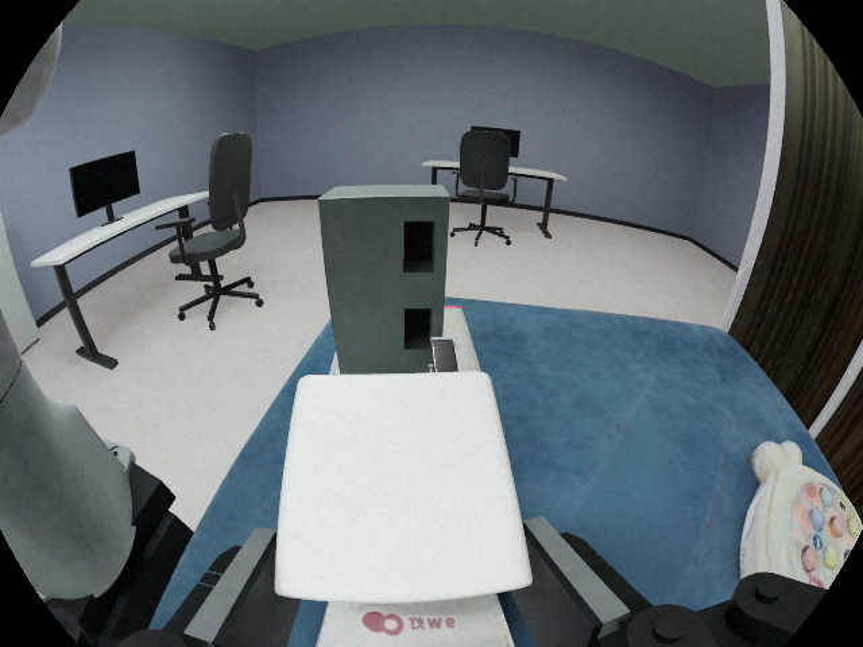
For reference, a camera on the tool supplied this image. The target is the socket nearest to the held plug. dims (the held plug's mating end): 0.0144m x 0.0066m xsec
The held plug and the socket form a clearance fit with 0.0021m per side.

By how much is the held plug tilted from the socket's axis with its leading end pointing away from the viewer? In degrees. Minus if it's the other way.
-14
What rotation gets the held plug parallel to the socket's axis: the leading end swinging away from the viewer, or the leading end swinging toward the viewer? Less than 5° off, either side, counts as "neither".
Away
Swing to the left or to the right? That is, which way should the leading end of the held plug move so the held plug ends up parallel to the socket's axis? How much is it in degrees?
1° right
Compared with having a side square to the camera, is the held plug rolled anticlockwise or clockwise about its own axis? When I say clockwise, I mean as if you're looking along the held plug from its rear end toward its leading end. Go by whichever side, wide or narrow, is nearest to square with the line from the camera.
Clockwise
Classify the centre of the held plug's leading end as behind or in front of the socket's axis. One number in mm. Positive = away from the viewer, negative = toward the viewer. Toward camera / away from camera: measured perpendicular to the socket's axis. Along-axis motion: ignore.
-8.1
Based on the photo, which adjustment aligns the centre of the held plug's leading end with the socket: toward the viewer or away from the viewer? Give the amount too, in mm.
8.1 mm away
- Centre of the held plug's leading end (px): (439, 351)
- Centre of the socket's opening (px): (417, 329)
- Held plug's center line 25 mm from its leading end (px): (449, 423)
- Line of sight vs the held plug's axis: 50°
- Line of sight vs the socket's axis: 33°
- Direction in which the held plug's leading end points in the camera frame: [-0.09, -0.71, 0.70]
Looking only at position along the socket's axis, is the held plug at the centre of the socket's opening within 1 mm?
No
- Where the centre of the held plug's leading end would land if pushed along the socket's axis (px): (434, 310)
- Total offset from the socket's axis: 10.6 mm
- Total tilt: 14°
